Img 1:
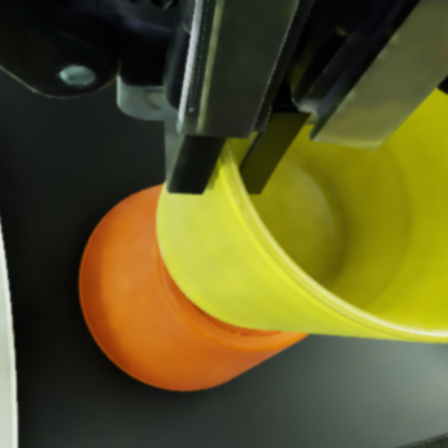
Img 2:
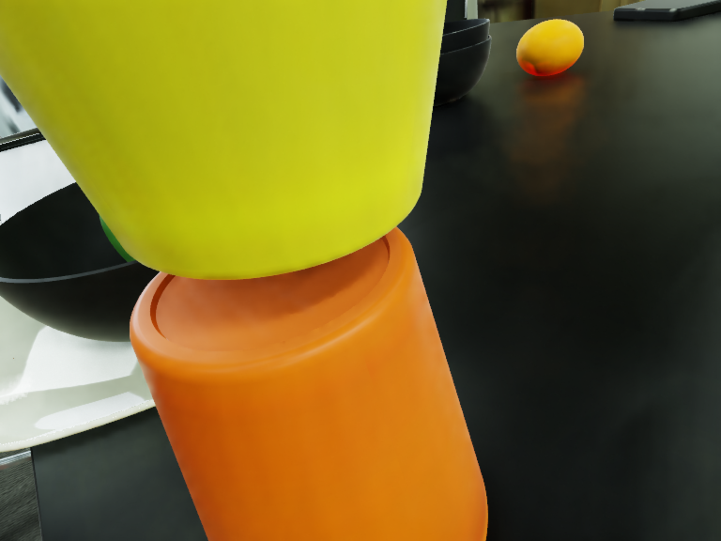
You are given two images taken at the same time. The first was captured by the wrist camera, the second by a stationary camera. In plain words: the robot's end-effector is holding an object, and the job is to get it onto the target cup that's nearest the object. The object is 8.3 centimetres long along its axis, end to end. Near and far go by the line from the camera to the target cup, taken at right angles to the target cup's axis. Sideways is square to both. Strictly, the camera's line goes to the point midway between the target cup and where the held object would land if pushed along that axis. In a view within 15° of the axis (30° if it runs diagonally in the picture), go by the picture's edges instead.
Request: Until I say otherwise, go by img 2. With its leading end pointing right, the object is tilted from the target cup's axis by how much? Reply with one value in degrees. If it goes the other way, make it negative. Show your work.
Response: Leading end at (276, 199)
30 mm back along its center line: (235, 18)
If it were straight, that would be at (222, 20)
The difference has a component of 12.7 px right
At about 6.64 px/mm, that's 12.7 / 6.64 = 1.9 mm
Its rear end leans asin(1.9 / 30) = 4° that way, so its leading end points left
So: -4
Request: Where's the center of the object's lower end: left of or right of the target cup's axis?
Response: right
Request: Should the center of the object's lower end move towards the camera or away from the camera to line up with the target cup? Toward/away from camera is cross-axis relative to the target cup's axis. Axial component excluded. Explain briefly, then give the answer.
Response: Img 2: leading end at (276, 199), target cup at (272, 266)
Img 1: leading end at (252, 229), target cup at (252, 254)
Let g be the gap along the axis, d the offset away from img 2's camera, and s the offset to the right in img 2
s ≈ 4.7 mm
In img 2 it looks 11.7 mm out along the axis: 0.88 g + 0.48 d - 0.02 s = 11.7
In img 1 it looks 2.7 mm out along the axis: 0.35 g - 0.8 d + 0.49 s = 2.7
Solving: g = 11.0 mm, d = 4.3 mm
So: towards
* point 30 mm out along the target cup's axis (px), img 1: (291, 237)
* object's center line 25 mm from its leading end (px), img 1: (290, 206)
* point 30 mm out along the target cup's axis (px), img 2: (217, 106)
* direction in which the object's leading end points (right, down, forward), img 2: [0.10, 0.82, 0.56]
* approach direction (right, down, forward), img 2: [0.17, 0.83, 0.53]
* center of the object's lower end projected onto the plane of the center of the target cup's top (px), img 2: (291, 249)
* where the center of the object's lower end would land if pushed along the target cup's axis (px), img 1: (239, 236)
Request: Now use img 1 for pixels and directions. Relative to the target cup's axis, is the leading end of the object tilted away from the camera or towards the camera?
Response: towards
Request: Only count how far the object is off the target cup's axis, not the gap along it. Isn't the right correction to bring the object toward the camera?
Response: No
